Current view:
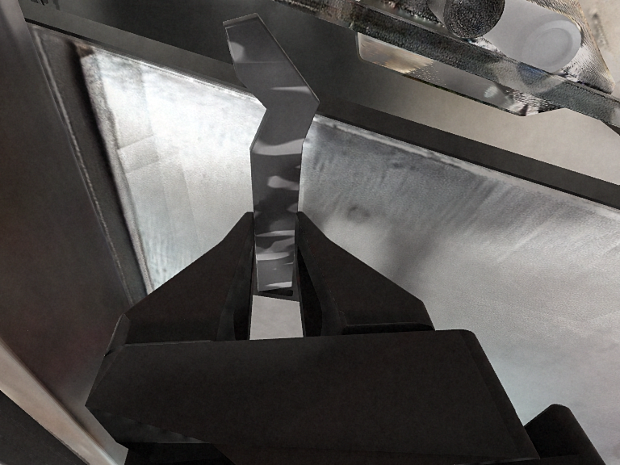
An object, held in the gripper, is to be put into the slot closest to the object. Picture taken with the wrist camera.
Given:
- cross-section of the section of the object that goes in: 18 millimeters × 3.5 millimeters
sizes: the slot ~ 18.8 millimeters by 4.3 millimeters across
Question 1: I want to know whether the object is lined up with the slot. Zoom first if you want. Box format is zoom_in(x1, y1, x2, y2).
zoom_in(210, 170, 380, 340)
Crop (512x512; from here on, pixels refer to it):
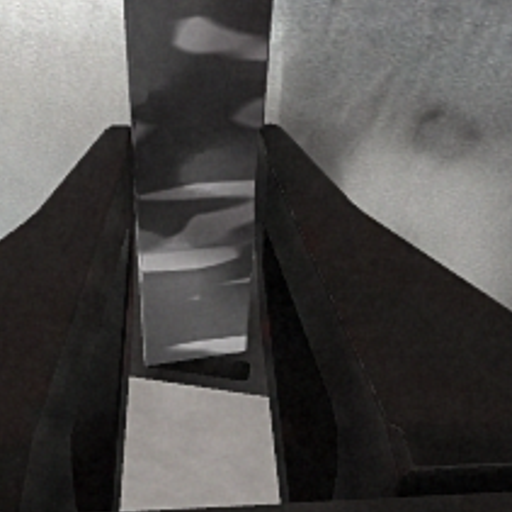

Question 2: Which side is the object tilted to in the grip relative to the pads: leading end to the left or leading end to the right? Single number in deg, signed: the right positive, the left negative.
0

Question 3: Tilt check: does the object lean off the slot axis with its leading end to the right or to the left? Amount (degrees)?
0 deg

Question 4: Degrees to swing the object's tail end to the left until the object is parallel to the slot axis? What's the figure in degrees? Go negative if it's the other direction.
0

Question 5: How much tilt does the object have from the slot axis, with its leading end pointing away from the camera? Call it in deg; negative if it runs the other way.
9

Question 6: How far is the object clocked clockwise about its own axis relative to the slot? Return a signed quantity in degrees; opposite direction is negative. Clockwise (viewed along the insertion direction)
-20

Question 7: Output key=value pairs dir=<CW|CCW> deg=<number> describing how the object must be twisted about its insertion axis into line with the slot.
dir=CW deg=20

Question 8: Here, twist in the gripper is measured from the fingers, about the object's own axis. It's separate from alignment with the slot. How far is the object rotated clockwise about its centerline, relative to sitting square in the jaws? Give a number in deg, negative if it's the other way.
-7

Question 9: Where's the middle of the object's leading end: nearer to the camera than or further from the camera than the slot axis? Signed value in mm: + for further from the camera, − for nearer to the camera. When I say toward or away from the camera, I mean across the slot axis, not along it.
1.7

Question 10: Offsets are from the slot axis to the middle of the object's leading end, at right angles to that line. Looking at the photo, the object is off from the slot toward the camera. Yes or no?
No
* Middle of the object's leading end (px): (195, 351)
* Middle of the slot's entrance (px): (197, 364)
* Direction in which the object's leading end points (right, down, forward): [-0.09, 0.62, 0.78]
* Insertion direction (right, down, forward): [-0.08, 0.74, 0.67]
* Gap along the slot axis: 1.5 mm
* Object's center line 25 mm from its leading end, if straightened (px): (197, 253)
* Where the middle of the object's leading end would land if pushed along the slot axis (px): (195, 356)
